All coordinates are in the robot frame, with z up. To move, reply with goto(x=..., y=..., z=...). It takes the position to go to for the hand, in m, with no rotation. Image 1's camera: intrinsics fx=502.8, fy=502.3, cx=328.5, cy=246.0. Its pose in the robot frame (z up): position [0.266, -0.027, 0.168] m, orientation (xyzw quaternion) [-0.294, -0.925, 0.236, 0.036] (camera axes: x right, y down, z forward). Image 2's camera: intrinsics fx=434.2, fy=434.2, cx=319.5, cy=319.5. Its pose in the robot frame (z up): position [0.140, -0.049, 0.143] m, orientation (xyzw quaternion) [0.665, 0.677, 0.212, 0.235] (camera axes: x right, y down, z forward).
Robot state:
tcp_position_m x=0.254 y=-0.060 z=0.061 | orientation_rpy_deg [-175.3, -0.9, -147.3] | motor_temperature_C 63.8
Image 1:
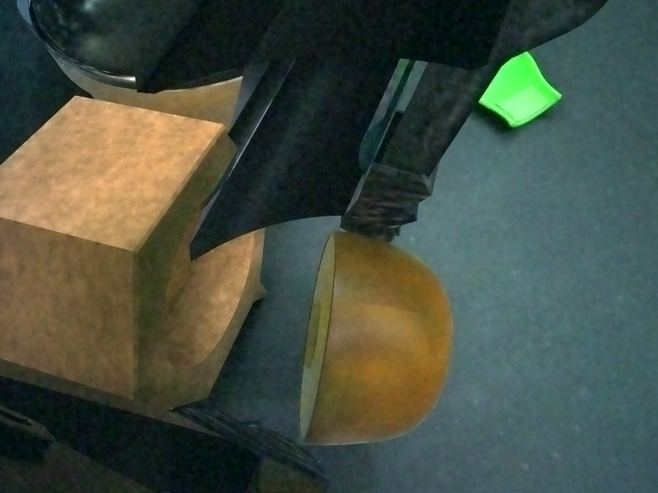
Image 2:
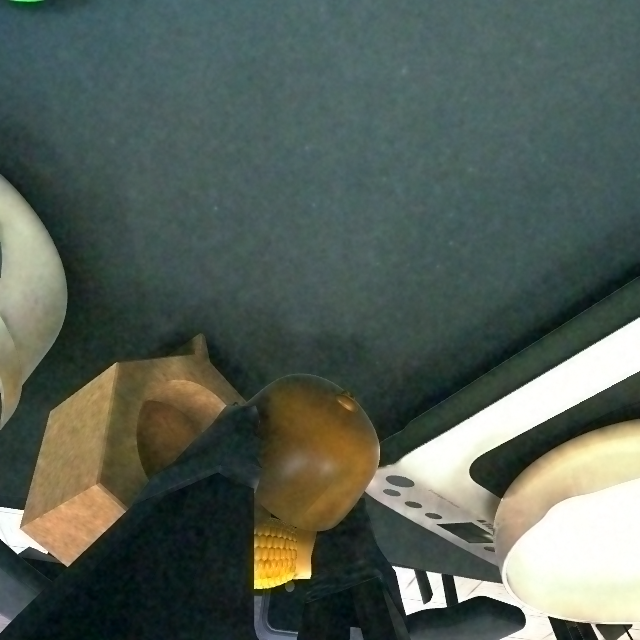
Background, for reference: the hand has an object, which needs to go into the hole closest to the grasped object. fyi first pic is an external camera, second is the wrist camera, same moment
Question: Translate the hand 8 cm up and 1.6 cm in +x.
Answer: goto(x=0.270, y=-0.060, z=0.141)
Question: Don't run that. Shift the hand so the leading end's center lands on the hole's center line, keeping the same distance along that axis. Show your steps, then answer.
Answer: Now at x=0.254 y=-0.060 z=0.061
Move by x=-0.009 y=-0.007 z=-0.015
x: 0.254 - 0.009 = 0.245
y: -0.060 - 0.007 = -0.067
z: 0.061 - 0.015 = 0.046
=> goto(x=0.245, y=-0.067, z=0.046)
